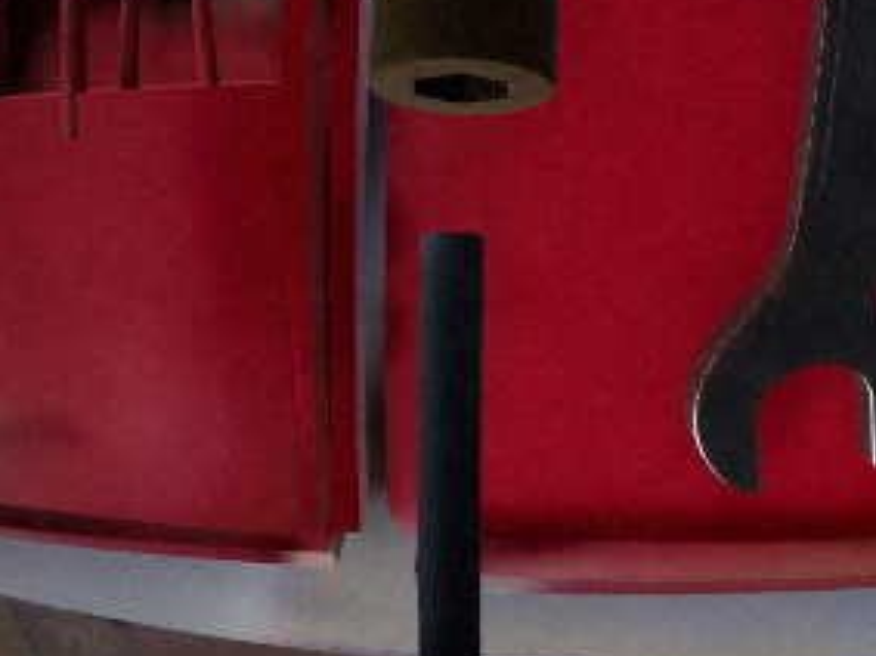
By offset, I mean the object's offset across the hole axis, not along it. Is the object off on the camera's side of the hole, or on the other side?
the camera's side
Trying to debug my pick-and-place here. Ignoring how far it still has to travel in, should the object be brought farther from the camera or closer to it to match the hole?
Farther
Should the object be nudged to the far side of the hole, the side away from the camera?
Yes
